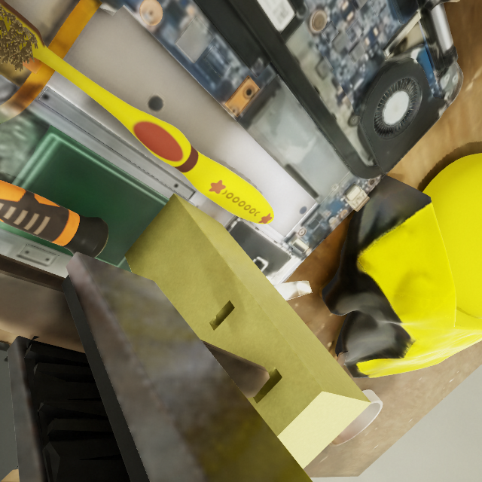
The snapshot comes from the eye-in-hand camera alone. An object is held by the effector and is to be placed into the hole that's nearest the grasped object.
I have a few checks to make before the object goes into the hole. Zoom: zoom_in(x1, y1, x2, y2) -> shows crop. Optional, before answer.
zoom_in(210, 340, 310, 440)
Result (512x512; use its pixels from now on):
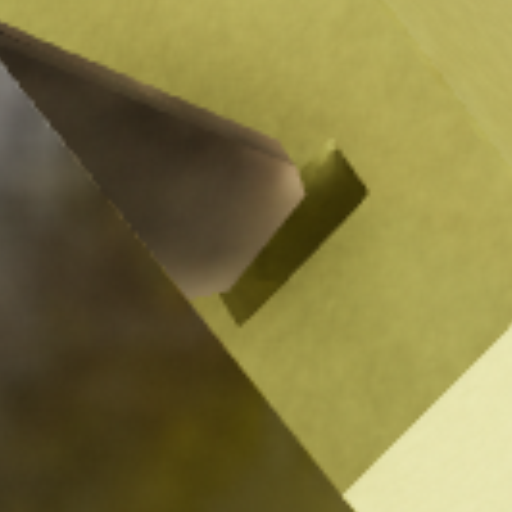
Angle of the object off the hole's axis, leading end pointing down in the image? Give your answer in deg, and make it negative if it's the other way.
5
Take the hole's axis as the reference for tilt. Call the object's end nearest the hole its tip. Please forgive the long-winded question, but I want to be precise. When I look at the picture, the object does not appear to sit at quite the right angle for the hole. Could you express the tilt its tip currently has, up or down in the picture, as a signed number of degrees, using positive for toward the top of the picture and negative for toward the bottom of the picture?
-5°
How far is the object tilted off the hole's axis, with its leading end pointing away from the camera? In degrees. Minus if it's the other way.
-8
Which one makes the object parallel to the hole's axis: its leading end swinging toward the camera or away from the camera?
away
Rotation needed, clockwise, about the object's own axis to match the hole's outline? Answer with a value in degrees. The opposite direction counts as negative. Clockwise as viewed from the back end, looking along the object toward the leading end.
5
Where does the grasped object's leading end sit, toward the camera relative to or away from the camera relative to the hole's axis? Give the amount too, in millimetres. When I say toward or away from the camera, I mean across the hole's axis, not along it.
toward, 0.6 mm
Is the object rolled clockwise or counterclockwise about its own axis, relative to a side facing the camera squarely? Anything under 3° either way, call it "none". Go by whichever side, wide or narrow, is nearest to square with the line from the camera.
clockwise
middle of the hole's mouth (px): (285, 233)
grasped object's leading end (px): (259, 229)
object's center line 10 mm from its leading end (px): (140, 187)
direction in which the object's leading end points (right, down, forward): [0.67, 0.45, 0.59]
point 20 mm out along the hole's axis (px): (73, 188)
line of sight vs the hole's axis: 34°
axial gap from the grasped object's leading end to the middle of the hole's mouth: 3.7 mm
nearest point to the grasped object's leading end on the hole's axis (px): (251, 225)
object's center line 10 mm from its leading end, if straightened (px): (155, 207)
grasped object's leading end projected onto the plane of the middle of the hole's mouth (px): (293, 236)
